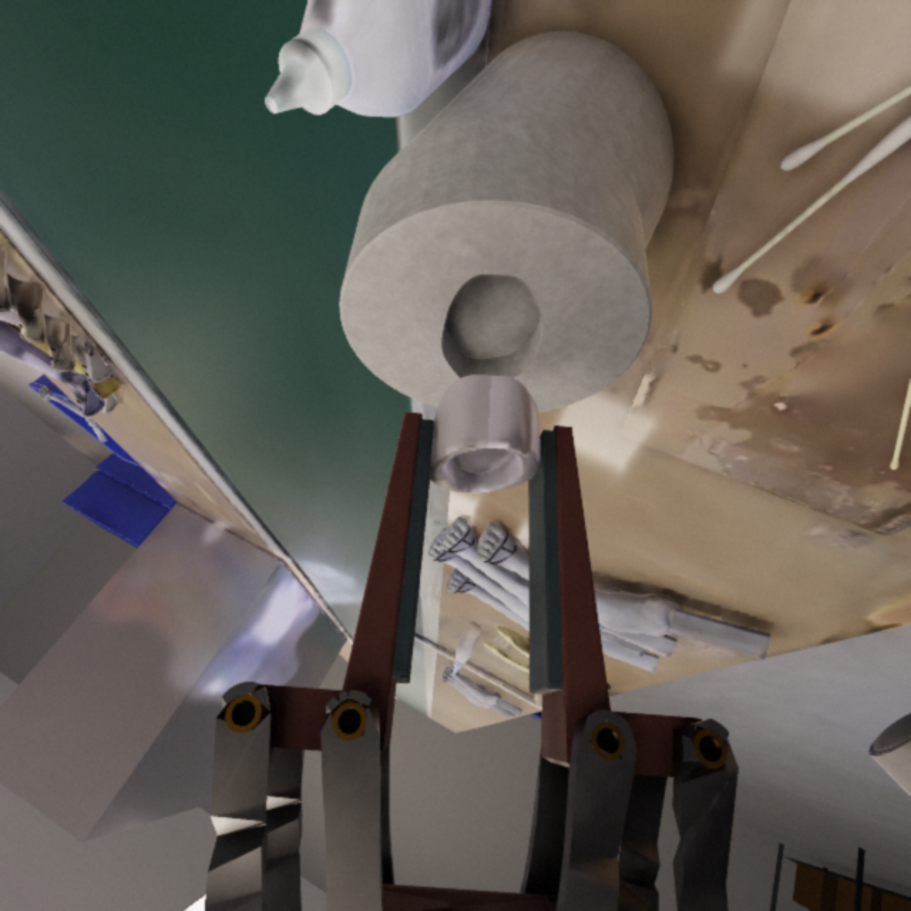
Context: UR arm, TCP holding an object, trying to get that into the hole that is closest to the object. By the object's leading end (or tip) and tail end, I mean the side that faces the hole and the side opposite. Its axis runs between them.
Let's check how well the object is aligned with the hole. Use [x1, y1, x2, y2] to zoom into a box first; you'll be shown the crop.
[270, 210, 660, 600]
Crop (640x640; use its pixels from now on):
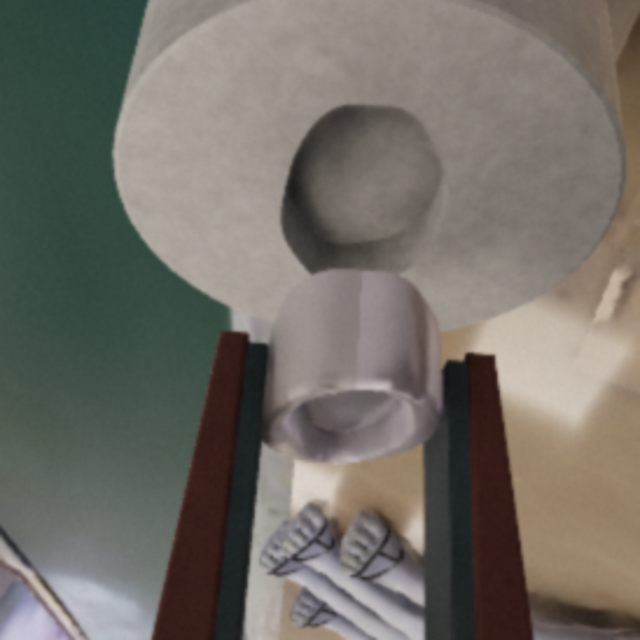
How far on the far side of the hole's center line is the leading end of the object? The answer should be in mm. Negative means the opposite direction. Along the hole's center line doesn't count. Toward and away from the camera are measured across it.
-0.1
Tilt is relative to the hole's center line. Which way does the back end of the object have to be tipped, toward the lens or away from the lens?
Toward the lens
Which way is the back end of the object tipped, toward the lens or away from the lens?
Away from the lens
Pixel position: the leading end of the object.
[352, 342]
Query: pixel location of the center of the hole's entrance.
[362, 209]
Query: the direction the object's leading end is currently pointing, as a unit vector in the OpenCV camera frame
[0.07, -0.93, 0.36]
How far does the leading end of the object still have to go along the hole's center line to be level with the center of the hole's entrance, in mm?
28.1 mm
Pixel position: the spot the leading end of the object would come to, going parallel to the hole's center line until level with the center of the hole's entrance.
[361, 209]
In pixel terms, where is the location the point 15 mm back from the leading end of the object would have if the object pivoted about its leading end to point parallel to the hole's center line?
[347, 424]
